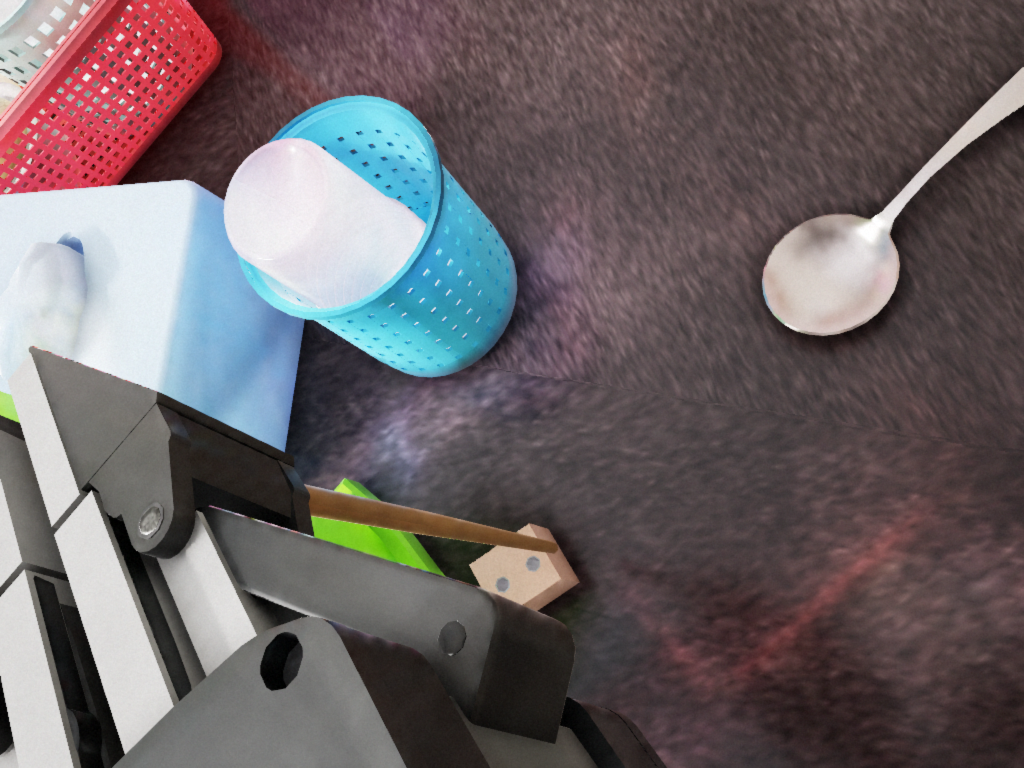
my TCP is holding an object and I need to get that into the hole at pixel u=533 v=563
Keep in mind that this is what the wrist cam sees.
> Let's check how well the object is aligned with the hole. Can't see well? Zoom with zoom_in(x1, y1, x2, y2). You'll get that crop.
zoom_in(480, 470, 650, 640)
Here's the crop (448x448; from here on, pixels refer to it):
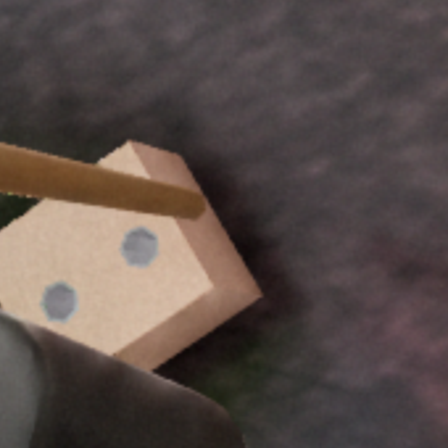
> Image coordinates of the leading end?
(191, 205)
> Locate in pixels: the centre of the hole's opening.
(139, 247)
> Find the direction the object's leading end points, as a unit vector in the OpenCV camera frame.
[0.37, 0.22, 0.90]
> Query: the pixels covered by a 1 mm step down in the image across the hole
6.6
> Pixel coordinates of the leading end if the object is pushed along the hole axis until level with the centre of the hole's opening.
(245, 219)
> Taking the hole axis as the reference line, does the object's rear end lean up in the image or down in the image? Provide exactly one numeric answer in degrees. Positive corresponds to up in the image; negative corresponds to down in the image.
-1
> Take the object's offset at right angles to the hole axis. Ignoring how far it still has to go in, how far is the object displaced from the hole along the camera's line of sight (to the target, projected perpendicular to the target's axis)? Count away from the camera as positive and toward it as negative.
-15.8 mm
